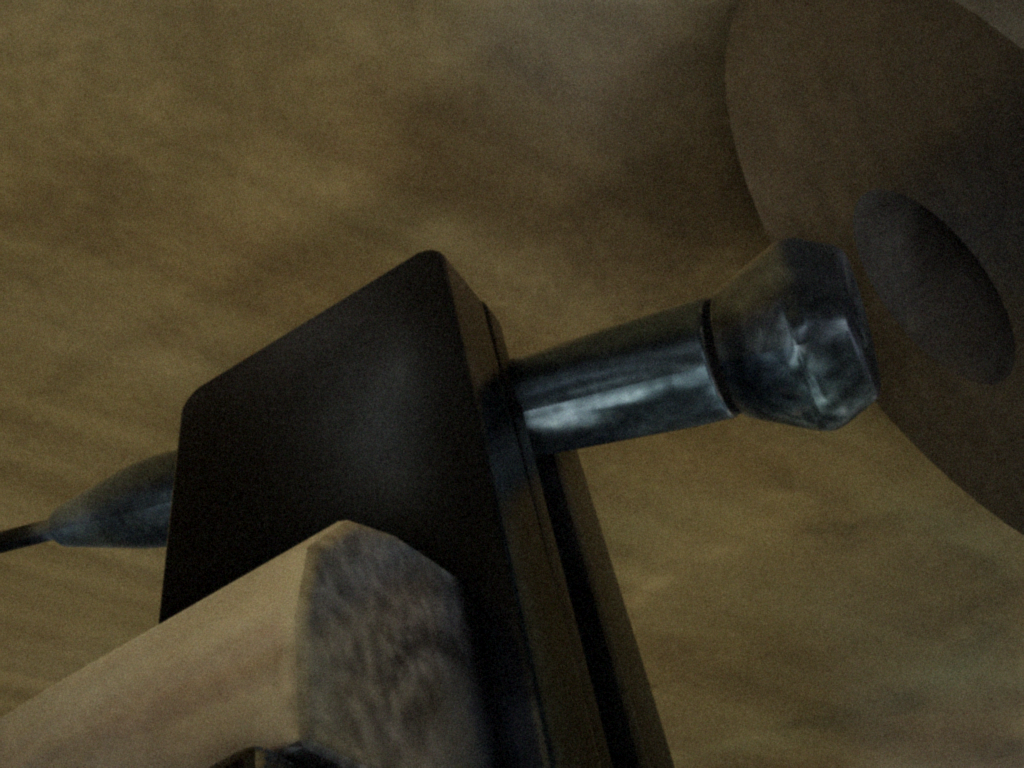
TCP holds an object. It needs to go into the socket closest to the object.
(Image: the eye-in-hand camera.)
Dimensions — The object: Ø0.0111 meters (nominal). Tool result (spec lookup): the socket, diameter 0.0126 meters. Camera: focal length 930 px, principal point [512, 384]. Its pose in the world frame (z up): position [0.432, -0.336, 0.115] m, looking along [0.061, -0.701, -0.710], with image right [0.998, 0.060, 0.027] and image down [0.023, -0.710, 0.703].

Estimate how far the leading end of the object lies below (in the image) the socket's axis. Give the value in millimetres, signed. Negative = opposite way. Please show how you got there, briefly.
Leading end at [864, 320], socket at [927, 288]
Gap along the axis ≈ 4.1 mm
Pushed straight in, it lands at [927, 279]
Its miss has a component of 7.2 px toward the top of the picture
Scale that way ≈ 18.37 px/mm
Offset = 7.2 / 18.37 = 0.4 mm
Answer: -0.4

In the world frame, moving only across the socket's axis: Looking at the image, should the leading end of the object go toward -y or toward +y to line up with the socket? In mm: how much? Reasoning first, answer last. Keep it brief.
Move toward the bottom of the picture ≈ 0.4 mm, along [0.54, -0.46, 0.71]
Move further from the camera ≈ 0.6 mm, along [0.13, -0.78, -0.61]
y: 0.4 × -0.46 + 0.6 × -0.78 = -0.7 mm
Answer: -y, 0.7 mm

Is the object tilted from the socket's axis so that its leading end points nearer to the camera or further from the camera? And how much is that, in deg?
nearer, 25°

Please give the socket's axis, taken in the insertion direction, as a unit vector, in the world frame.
[0.83, 0.42, -0.37]

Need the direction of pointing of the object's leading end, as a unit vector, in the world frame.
[0.84, 0.52, 0.16]

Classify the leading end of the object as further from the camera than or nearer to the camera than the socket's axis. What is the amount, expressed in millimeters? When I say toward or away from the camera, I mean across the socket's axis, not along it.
nearer, 0.6 mm

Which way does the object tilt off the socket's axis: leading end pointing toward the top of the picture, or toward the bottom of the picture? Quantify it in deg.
down, 19°

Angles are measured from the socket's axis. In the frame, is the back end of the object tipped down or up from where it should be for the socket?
up

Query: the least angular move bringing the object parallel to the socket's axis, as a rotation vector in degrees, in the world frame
[-16, 27, -5]

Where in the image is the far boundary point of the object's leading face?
[874, 328]

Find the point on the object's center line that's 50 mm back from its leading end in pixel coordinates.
[200, 490]

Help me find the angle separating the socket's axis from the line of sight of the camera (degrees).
66°

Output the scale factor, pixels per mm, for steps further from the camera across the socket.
8.0

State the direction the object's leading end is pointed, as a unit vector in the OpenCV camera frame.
[0.87, -0.24, -0.43]
